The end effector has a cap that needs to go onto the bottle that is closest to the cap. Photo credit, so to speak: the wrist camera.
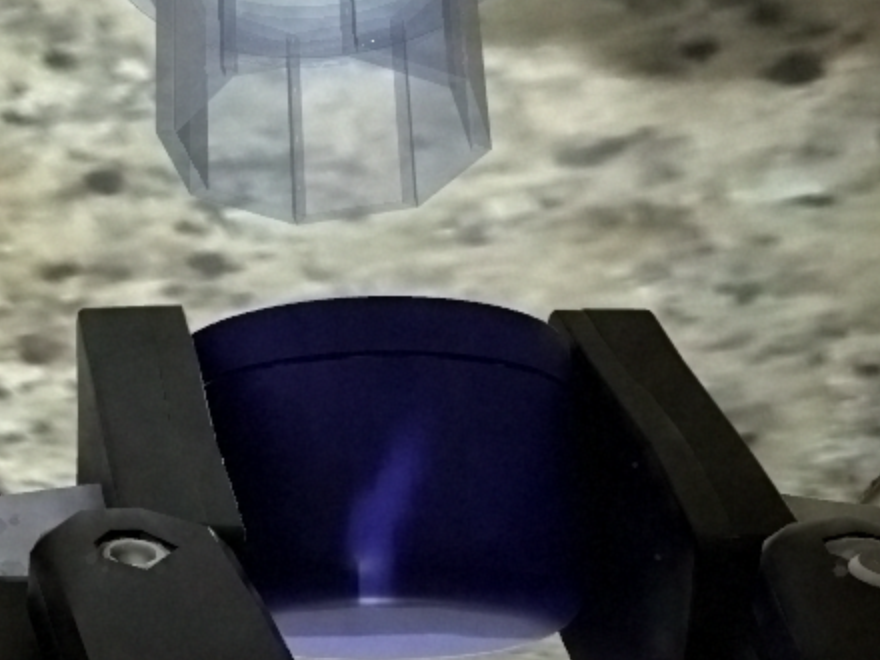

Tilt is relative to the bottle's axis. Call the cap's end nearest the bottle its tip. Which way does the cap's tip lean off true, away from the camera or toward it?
Toward

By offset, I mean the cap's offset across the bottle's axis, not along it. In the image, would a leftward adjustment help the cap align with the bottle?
Yes

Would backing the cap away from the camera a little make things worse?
Yes
